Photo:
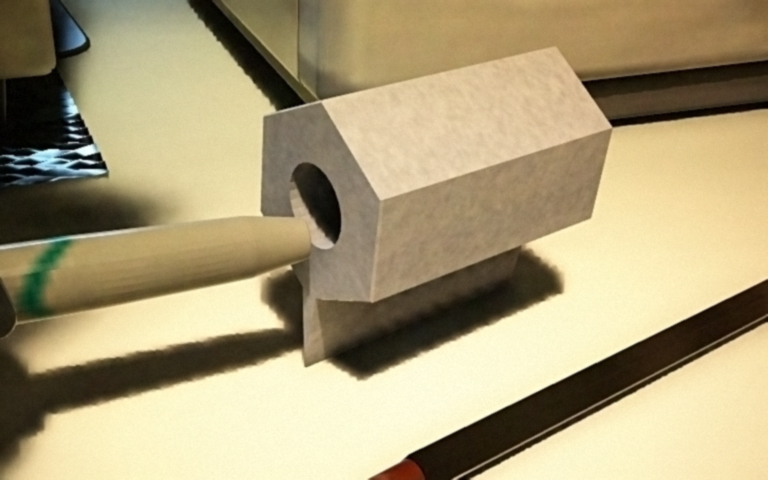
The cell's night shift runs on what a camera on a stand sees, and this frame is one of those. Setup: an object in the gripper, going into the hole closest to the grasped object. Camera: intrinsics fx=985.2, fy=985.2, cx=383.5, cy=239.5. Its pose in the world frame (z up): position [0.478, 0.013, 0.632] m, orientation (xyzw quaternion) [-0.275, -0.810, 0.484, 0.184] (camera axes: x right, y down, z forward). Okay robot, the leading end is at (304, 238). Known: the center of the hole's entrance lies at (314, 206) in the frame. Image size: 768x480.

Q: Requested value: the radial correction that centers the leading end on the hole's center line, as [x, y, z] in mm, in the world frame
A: [0.0, 0.3, 6.6]
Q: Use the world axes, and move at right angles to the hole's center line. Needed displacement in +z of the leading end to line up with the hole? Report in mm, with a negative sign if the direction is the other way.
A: 6.6
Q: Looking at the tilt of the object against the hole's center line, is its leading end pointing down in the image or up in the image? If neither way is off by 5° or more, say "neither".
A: down
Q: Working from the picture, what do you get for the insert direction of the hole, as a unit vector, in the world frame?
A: [-1.00, 0.00, 0.00]
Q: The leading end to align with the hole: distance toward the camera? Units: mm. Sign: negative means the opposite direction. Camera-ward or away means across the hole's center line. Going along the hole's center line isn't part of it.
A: 3.7
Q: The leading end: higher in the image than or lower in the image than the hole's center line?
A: lower
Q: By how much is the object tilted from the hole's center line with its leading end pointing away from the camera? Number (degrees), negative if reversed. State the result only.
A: -10
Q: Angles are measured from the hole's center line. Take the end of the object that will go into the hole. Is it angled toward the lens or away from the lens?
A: Toward the lens
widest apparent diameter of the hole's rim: 89 px
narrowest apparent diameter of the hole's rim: 46 px
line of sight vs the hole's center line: 59°
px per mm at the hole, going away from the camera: 2.6
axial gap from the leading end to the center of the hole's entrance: 2.3 mm
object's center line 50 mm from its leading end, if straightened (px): (61, 316)
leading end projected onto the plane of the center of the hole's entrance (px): (313, 235)
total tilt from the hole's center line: 13°
